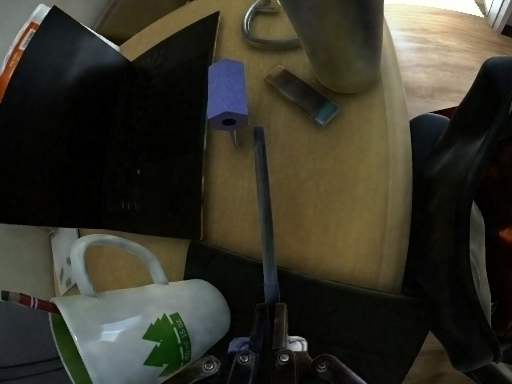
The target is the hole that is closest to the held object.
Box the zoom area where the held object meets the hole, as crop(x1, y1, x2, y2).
crop(200, 60, 330, 190)
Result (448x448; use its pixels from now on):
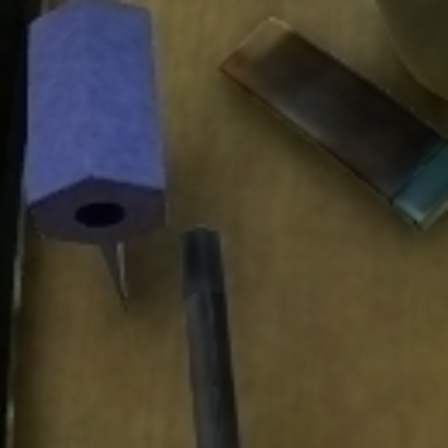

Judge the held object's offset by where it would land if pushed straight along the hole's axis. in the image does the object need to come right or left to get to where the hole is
left

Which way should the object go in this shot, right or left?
It should go left.

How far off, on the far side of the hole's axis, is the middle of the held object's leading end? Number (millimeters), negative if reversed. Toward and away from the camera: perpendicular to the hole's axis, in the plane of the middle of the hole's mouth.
-7

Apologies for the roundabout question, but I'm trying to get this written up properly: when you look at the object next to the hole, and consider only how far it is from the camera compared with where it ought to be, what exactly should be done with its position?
Move it farther from the camera

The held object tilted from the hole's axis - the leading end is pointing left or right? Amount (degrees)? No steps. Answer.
0 degrees

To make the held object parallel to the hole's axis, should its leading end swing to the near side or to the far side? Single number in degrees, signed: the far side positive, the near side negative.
0
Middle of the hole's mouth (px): (100, 214)
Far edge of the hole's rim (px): (102, 226)
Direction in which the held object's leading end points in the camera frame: [-0.08, -0.98, 0.18]
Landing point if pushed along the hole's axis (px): (194, 191)
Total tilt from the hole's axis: 0 degrees
